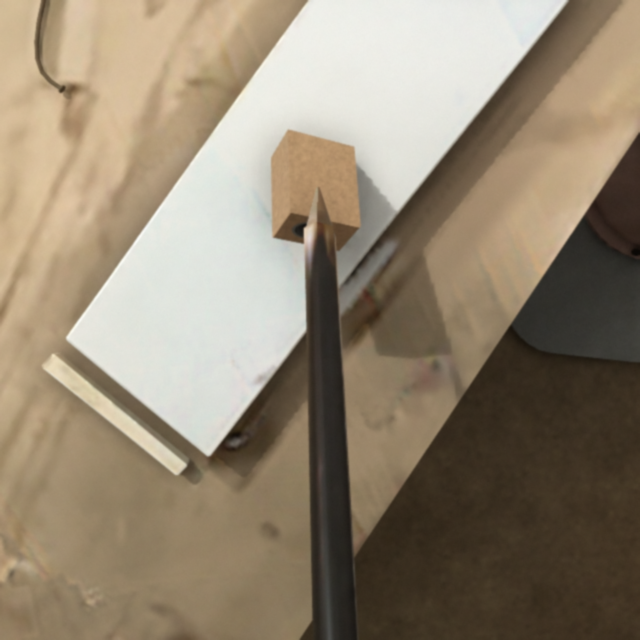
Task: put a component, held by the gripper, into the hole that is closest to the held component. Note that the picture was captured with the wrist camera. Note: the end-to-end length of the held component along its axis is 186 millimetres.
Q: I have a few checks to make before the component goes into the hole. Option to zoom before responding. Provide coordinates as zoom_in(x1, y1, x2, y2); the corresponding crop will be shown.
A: zoom_in(200, 80, 460, 340)
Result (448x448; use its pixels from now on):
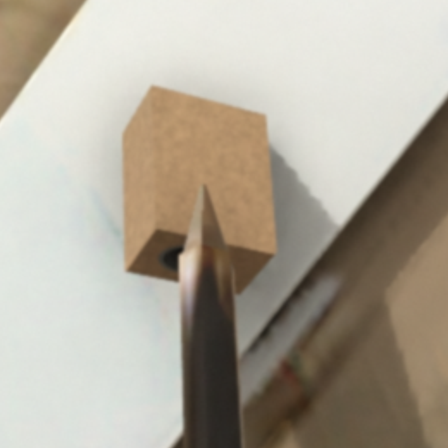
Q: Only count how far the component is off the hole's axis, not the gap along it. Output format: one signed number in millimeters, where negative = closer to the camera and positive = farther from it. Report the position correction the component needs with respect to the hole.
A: 20
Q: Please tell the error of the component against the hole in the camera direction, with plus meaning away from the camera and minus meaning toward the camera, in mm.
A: -20 mm
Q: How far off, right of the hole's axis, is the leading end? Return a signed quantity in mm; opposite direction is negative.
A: 3
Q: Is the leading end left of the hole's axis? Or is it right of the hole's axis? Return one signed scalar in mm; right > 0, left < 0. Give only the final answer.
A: 3
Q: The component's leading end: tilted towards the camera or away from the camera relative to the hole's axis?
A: away
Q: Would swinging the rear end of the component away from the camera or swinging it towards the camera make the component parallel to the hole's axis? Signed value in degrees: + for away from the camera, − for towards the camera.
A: 10
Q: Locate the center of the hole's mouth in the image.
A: (185, 259)
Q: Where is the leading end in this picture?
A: (203, 185)
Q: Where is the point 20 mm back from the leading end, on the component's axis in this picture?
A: (207, 289)
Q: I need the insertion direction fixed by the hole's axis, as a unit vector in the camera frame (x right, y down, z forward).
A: [-0.04, -0.90, 0.44]
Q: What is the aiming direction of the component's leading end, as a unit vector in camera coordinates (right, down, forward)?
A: [-0.03, -0.81, 0.59]
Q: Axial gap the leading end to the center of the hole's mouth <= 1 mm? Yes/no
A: yes
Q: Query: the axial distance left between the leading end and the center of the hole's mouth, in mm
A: 0
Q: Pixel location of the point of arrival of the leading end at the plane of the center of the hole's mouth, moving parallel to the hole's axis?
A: (203, 183)
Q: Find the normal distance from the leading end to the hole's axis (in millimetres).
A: 20
